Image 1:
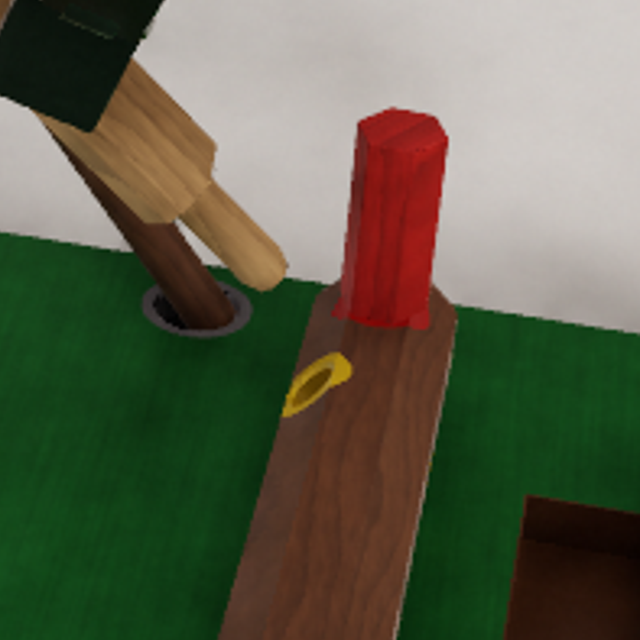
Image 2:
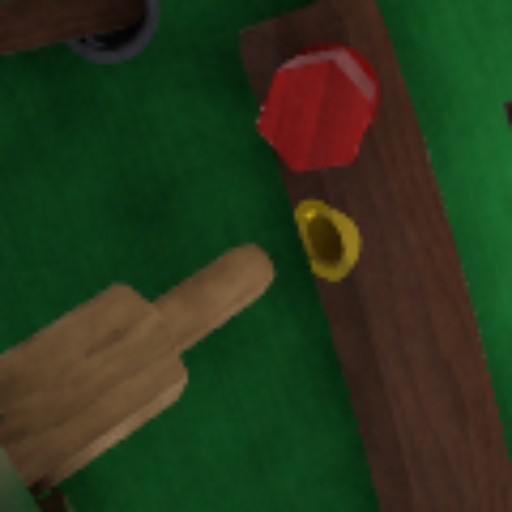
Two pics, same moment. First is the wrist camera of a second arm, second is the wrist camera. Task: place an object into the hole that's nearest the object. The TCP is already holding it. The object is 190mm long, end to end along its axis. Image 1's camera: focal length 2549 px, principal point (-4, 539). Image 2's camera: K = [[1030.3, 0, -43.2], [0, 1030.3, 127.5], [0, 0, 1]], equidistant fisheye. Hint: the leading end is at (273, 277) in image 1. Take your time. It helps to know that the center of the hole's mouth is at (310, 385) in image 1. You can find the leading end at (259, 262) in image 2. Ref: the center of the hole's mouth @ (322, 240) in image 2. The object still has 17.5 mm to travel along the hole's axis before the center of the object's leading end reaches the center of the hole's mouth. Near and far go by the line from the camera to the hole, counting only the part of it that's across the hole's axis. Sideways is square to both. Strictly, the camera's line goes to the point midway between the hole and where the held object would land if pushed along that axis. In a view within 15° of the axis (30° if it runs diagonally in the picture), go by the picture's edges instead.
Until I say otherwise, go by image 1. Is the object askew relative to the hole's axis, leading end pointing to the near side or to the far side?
far side
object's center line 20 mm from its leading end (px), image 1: (191, 193)
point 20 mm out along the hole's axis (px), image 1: (227, 298)
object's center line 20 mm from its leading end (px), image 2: (159, 332)
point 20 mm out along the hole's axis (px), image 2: (226, 287)
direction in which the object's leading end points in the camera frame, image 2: [0.82, -0.42, 0.39]
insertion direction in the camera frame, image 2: [0.89, -0.30, 0.34]
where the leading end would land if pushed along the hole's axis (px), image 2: (344, 220)
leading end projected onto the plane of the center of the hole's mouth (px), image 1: (346, 353)
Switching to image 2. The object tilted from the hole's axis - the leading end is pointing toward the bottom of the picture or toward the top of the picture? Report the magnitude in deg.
8° up
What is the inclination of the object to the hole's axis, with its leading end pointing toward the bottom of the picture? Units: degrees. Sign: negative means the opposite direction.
-8
